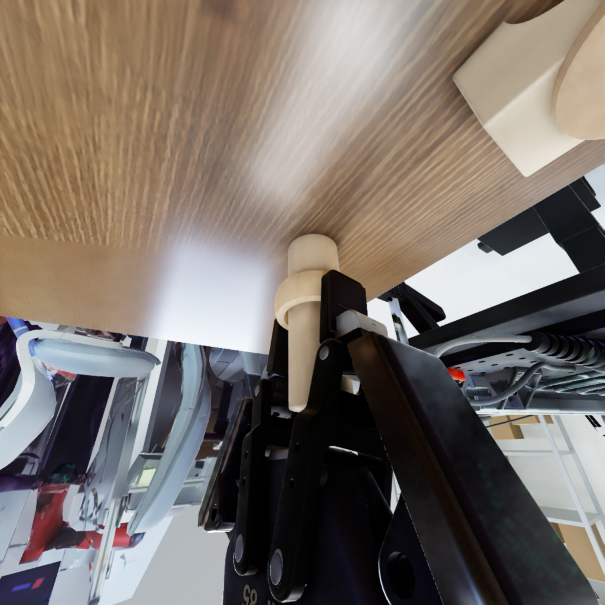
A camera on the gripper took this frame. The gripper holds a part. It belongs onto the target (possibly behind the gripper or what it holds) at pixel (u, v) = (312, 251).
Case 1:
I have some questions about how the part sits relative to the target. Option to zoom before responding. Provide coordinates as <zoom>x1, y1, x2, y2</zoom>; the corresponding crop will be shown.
<zoom>250, 210, 360, 320</zoom>
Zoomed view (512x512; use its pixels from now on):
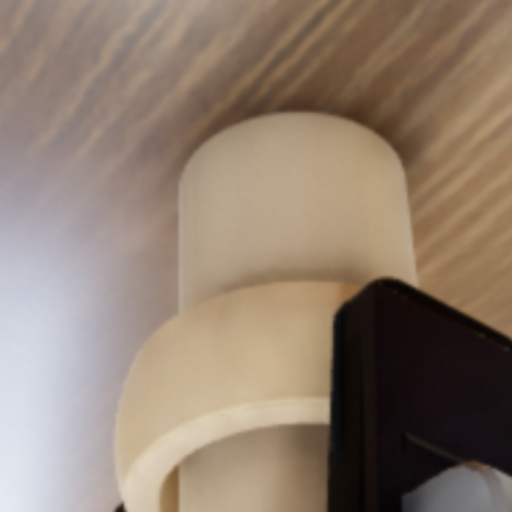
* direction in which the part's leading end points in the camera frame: [-0.01, -0.83, 0.55]
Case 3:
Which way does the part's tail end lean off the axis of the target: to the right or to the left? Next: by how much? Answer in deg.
1 deg left
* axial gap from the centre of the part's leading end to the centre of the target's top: 2.95 cm
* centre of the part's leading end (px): [298, 388]
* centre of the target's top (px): [291, 192]
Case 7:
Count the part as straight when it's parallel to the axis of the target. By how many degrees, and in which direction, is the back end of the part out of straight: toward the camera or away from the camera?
5°, toward the camera
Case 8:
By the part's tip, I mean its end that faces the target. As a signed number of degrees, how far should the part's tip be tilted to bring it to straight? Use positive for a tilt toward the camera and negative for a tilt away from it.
+5°
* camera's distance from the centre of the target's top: 16.1 cm
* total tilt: 5 deg
